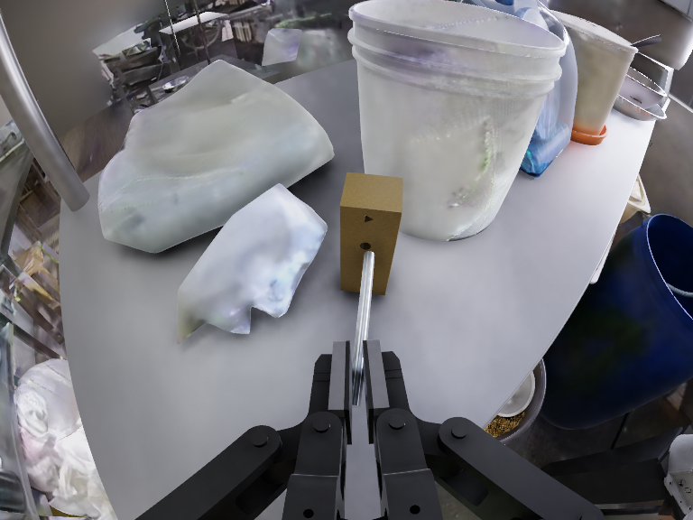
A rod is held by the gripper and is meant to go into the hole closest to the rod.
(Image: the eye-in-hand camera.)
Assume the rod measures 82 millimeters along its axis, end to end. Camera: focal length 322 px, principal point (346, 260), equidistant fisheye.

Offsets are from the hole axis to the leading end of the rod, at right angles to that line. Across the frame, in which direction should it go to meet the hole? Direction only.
left
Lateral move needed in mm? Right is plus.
-3 mm
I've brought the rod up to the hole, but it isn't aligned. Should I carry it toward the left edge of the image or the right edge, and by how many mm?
The left edge, 3 mm
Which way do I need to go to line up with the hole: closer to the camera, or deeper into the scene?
Deeper into the scene.
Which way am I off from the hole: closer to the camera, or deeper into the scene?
Closer to the camera.
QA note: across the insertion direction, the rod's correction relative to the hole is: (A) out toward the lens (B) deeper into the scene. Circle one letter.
B
